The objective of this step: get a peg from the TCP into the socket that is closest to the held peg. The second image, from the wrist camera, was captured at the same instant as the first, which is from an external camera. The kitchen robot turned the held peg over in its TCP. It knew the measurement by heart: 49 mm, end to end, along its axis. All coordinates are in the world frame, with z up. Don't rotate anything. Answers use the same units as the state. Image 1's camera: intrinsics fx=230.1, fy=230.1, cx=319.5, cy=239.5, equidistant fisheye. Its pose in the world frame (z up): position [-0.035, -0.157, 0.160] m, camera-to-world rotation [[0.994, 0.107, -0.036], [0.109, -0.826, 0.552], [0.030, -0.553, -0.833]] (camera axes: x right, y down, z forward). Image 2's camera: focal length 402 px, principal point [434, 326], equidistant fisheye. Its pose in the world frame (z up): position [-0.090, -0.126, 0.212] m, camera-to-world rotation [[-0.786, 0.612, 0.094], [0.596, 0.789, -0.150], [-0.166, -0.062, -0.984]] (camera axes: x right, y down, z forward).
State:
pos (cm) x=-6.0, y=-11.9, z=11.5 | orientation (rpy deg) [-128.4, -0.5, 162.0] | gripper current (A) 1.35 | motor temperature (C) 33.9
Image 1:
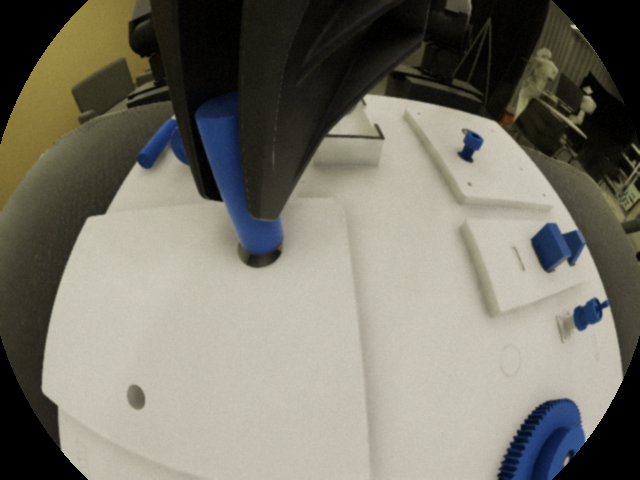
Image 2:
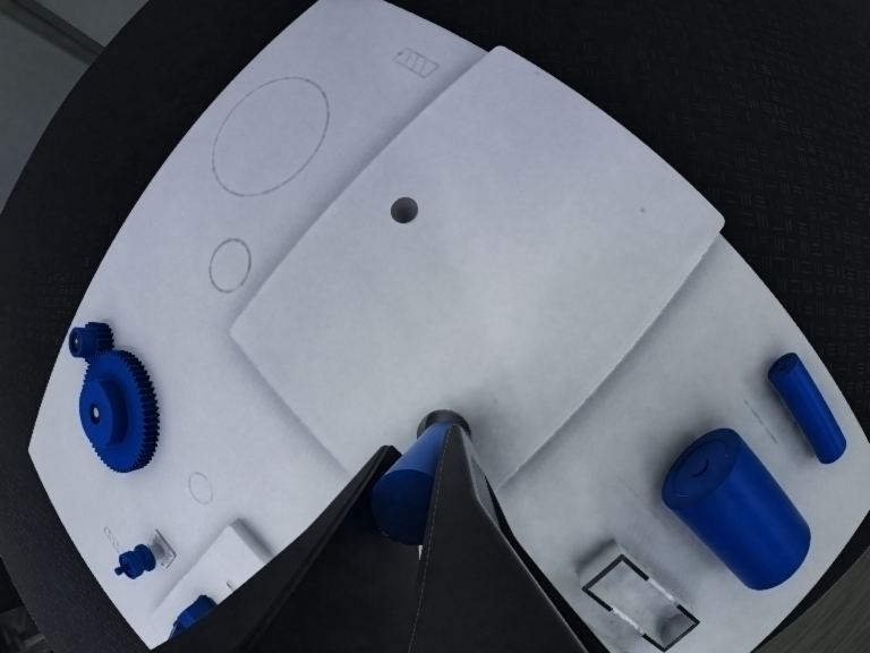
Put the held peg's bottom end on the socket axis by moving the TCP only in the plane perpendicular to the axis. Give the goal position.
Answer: x=-6.1, y=-12.2, z=11.5
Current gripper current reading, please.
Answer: 1.35 A
